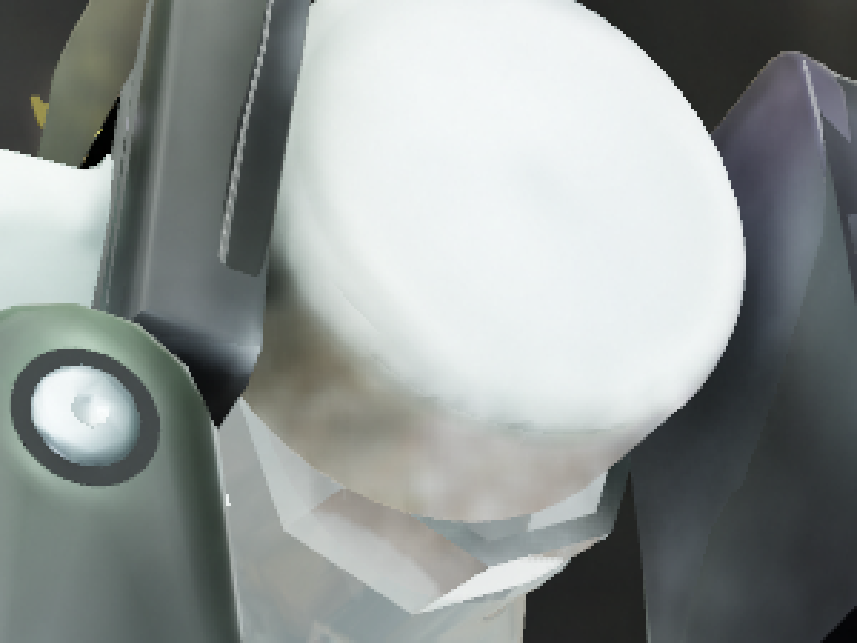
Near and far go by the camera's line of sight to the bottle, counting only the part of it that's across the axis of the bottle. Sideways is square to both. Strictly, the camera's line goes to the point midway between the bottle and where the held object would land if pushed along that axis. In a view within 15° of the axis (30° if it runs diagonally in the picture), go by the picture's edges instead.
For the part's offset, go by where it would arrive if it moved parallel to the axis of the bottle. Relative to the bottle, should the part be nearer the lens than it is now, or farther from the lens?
Farther
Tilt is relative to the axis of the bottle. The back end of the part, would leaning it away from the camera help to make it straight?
Yes
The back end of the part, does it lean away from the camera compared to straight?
No
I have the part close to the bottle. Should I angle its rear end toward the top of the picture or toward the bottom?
Bottom
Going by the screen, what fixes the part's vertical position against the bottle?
Bring it lower
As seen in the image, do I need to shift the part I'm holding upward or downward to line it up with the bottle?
downward
